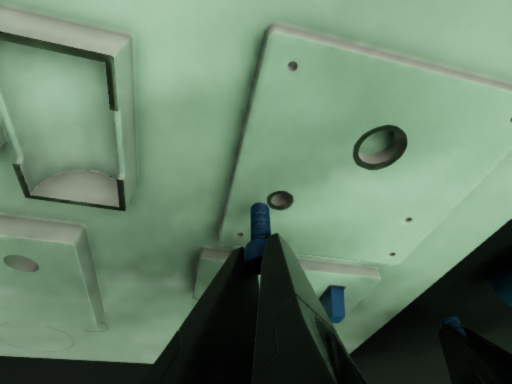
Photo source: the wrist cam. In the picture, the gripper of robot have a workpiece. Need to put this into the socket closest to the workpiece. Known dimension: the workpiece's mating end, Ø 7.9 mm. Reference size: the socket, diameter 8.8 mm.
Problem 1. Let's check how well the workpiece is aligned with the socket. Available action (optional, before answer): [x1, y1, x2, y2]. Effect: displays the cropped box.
[180, 130, 330, 280]
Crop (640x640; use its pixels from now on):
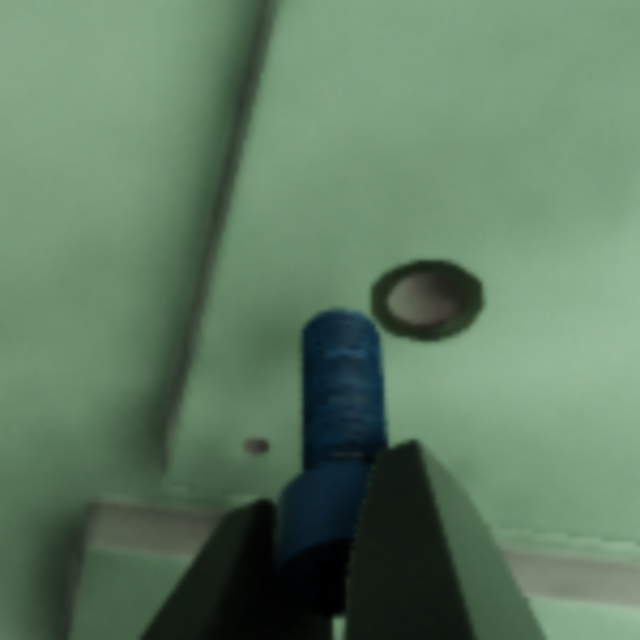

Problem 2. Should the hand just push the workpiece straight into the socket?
Not yet. Shift the workpiece 9 mm right and 10 mm farther from the camera. Then push it straight in.

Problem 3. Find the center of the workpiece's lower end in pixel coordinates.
[340, 336]

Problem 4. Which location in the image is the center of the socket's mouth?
[426, 301]

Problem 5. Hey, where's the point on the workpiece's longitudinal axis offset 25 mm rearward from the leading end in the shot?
[348, 552]

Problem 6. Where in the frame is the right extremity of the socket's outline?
[466, 298]

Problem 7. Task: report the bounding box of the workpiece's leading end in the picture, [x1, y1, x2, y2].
[301, 309, 380, 363]

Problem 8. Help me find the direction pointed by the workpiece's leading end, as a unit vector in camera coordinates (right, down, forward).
[-0.02, -0.69, 0.72]

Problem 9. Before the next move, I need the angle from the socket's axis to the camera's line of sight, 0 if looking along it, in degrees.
45 deg

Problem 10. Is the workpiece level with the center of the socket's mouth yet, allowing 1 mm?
No

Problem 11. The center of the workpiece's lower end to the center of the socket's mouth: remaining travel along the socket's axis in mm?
13 mm

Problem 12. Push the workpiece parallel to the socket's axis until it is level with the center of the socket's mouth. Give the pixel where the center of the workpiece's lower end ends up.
[336, 245]
